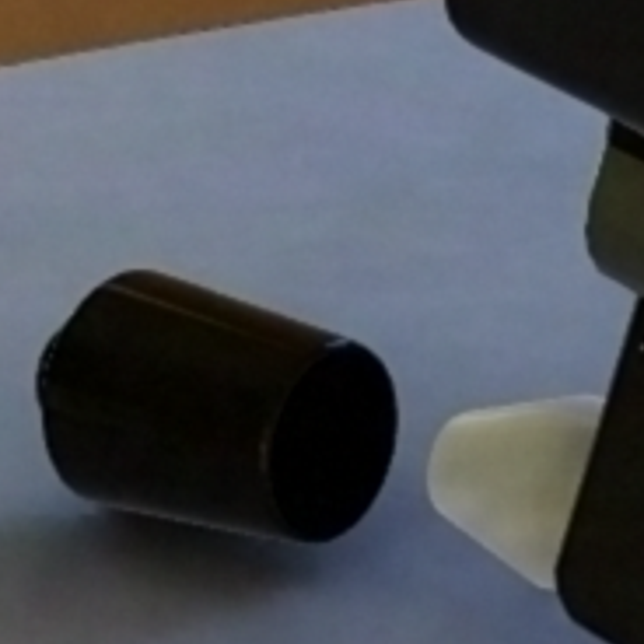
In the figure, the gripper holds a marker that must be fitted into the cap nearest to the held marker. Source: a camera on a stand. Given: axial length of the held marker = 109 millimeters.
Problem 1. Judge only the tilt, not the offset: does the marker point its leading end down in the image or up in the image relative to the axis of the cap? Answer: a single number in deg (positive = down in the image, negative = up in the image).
1
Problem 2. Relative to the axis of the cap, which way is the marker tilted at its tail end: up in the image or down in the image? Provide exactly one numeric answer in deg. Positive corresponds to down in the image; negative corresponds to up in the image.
-1
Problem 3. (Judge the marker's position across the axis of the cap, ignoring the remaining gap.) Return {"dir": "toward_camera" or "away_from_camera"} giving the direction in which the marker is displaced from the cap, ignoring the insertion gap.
{"dir": "toward_camera"}
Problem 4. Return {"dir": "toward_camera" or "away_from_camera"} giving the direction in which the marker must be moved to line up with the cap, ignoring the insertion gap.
{"dir": "away_from_camera"}
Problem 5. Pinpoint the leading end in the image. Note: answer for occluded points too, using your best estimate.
(461, 464)
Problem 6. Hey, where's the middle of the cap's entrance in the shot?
(332, 443)
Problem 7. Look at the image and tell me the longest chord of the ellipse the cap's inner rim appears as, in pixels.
187 px
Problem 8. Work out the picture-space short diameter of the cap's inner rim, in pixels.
114 px
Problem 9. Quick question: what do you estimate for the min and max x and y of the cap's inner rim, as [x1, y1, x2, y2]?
[270, 352, 392, 534]
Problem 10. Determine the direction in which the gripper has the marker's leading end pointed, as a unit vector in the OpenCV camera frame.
[-0.72, -0.17, 0.67]
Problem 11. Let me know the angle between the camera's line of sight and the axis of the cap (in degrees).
52°
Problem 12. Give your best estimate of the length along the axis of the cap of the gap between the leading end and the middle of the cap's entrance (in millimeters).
15.7 mm
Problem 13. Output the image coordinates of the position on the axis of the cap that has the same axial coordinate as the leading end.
(491, 487)
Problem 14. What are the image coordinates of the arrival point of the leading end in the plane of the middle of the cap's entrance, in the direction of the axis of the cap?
(302, 421)
